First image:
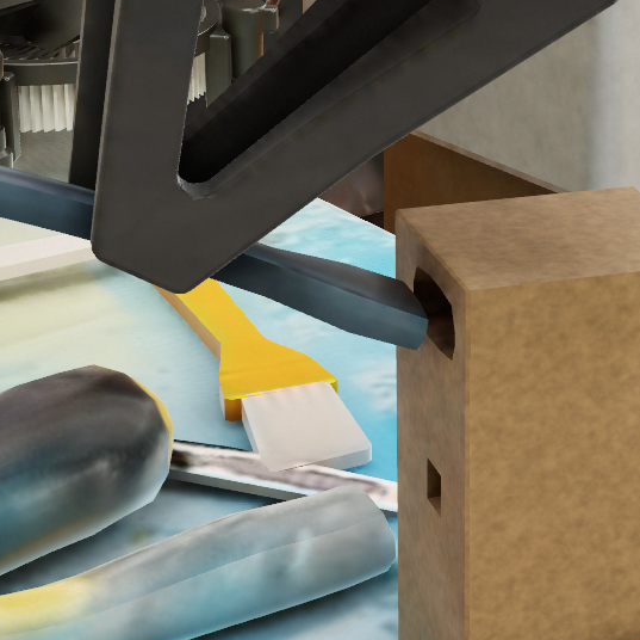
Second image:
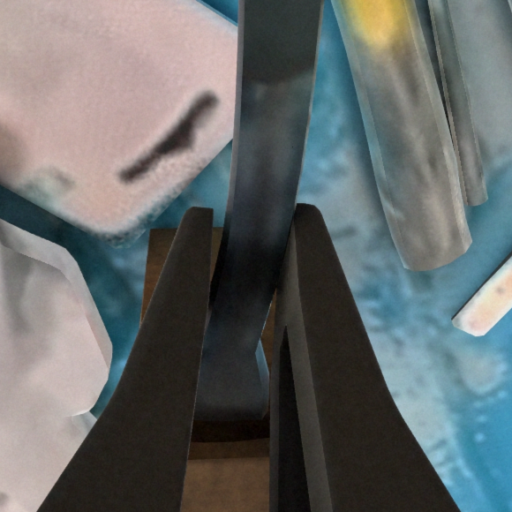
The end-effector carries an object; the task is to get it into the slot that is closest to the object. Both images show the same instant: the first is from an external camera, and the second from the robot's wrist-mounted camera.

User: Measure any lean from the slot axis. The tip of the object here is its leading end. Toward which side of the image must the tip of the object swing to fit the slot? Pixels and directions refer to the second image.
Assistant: Right
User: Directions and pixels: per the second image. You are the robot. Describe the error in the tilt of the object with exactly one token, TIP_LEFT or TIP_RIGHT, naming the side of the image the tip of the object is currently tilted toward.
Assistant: TIP_LEFT
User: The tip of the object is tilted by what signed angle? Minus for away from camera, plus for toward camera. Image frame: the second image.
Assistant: -21°
